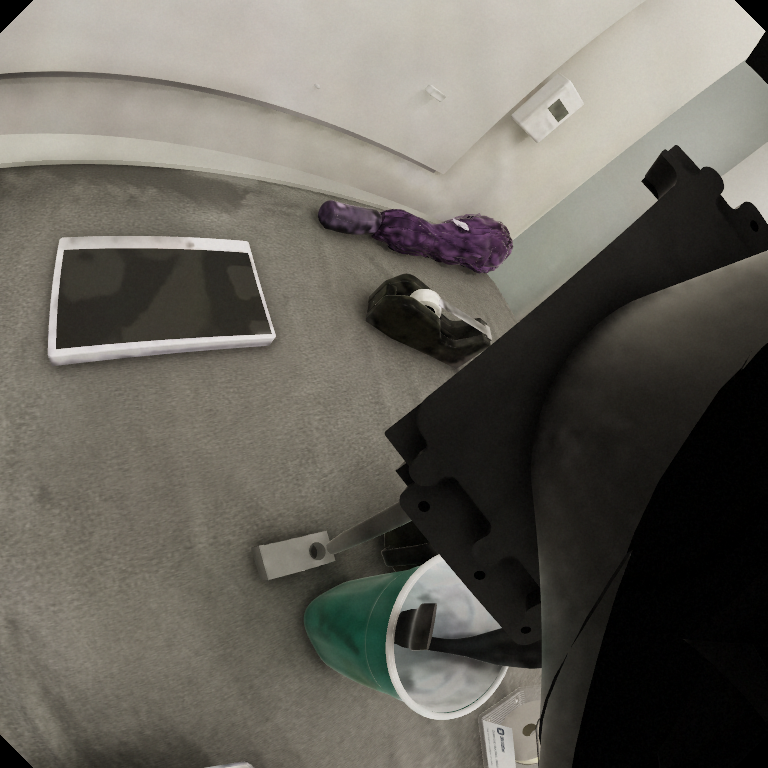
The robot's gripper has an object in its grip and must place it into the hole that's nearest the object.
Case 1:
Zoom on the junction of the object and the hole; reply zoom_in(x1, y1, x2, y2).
zoom_in(270, 510, 370, 610)
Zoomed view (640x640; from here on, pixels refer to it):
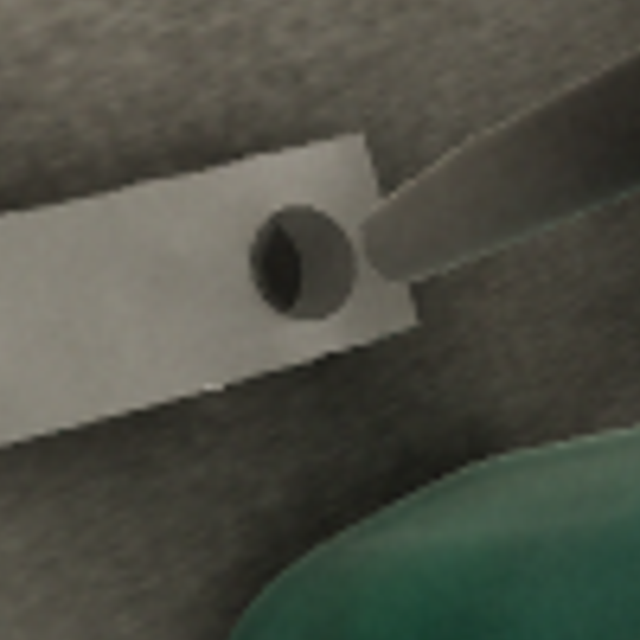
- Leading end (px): (389, 246)
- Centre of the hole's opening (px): (303, 263)
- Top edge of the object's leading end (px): (377, 207)
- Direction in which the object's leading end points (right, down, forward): [-0.62, 0.58, 0.52]
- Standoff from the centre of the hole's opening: 0.0146 m
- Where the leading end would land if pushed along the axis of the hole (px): (328, 255)
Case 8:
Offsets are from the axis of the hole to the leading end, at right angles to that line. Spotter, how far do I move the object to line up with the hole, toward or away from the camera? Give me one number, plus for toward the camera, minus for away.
+3.2 mm
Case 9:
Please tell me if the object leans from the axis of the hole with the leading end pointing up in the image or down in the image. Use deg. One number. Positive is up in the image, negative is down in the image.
-11
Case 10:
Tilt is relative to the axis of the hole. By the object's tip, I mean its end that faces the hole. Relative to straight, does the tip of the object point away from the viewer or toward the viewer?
toward
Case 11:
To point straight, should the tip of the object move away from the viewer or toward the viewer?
away
